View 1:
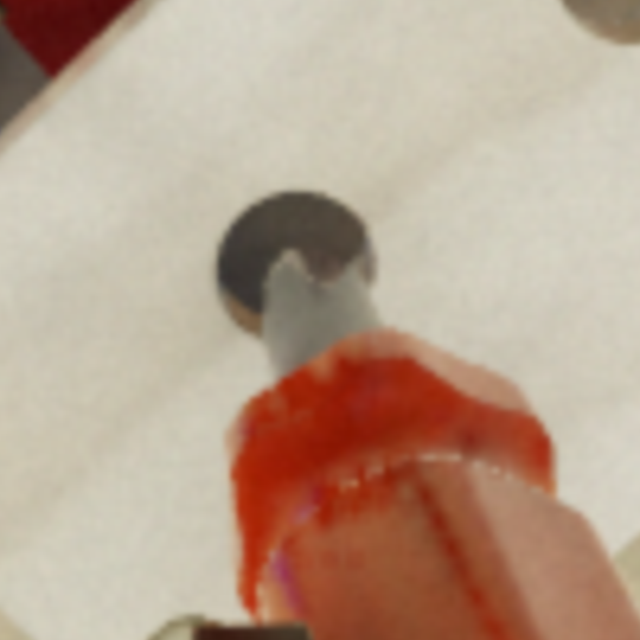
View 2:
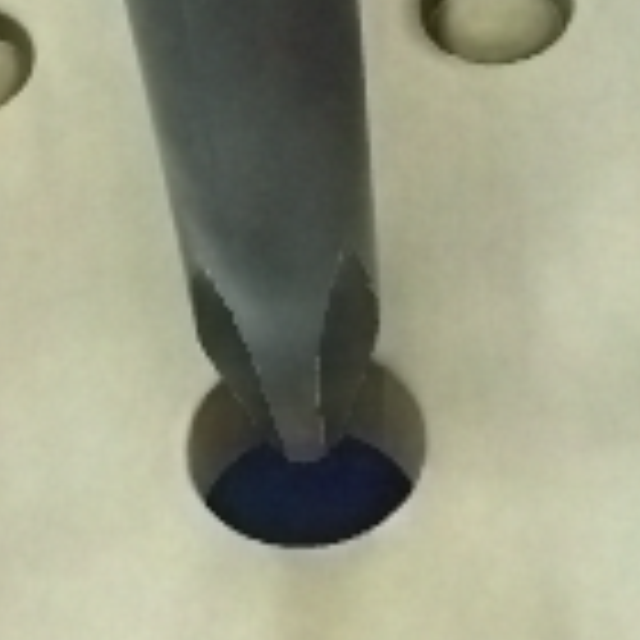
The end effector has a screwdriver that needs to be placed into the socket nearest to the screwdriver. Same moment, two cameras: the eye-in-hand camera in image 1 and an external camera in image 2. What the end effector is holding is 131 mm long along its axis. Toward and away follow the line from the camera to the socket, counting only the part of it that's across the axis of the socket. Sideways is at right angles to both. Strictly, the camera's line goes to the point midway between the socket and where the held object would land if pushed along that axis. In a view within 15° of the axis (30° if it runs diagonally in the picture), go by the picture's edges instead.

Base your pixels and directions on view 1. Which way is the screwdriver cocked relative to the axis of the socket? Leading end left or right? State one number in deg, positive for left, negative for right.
1

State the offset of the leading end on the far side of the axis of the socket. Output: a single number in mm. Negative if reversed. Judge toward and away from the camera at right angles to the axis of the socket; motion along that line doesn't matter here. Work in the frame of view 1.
0

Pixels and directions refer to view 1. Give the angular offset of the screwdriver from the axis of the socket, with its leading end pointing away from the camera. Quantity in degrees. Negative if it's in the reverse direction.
-3

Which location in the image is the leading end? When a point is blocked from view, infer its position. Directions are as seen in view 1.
(298, 269)

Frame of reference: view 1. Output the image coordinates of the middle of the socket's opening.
(295, 269)

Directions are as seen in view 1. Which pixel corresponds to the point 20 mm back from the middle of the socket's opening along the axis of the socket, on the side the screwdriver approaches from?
(315, 330)

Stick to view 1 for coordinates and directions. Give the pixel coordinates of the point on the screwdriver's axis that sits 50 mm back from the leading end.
(373, 470)

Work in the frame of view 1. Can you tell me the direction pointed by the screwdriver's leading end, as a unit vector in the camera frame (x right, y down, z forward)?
[0.01, -0.44, 0.90]

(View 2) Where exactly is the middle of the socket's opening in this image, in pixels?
(305, 443)

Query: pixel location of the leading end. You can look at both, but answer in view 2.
(306, 436)

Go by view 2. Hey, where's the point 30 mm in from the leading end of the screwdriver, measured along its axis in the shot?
(250, 55)

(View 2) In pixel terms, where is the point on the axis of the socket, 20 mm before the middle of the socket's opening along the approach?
(293, 218)

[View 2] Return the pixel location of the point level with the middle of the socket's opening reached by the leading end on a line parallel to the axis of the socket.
(307, 446)

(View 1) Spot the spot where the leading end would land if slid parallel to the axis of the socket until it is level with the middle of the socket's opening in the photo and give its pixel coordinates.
(297, 266)
